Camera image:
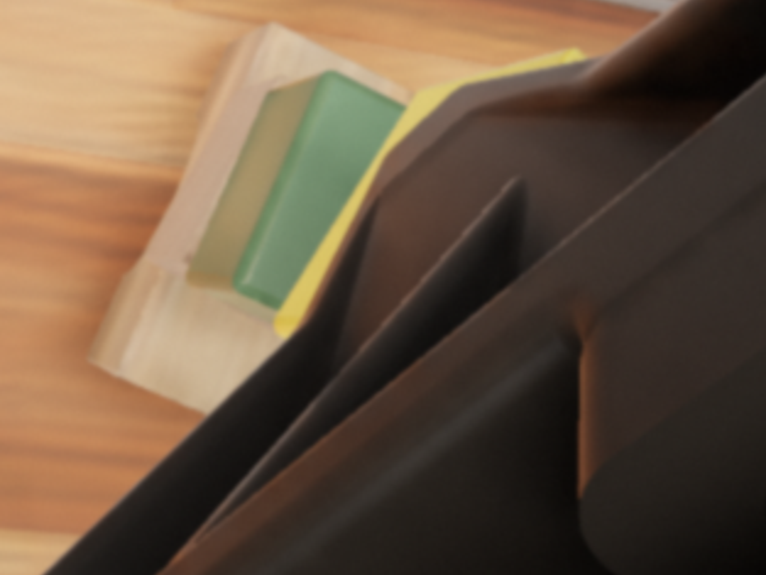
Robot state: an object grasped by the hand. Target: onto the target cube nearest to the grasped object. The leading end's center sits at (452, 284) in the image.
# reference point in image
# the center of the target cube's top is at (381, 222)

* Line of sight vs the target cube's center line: 20 degrees
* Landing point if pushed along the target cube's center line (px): (346, 274)
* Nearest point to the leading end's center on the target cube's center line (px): (492, 221)
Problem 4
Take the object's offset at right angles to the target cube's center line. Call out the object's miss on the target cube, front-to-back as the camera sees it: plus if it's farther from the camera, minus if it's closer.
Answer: -4 mm
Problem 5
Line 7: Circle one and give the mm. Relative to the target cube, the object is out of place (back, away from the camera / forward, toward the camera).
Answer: Forward, toward the camera, 4 mm
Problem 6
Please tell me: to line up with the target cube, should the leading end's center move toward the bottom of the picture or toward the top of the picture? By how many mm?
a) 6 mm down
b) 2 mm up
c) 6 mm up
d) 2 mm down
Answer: c
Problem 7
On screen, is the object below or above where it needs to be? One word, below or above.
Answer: below
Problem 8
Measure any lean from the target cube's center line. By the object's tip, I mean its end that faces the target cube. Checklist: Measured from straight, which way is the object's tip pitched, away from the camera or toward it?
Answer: The tip is pitched 6° toward the camera.
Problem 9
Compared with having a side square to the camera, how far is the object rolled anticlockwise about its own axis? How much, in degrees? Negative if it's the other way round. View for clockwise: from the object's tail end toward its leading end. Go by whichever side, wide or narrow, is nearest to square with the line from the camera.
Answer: -35
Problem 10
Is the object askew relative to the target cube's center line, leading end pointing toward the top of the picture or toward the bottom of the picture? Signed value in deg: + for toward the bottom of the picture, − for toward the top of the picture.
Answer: 3
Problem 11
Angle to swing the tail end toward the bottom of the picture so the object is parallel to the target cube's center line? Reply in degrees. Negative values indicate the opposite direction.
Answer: 3
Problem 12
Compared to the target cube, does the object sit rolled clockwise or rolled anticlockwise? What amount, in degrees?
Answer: 12 degrees clockwise
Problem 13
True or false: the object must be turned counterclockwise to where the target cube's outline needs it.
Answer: True
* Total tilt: 6 degrees
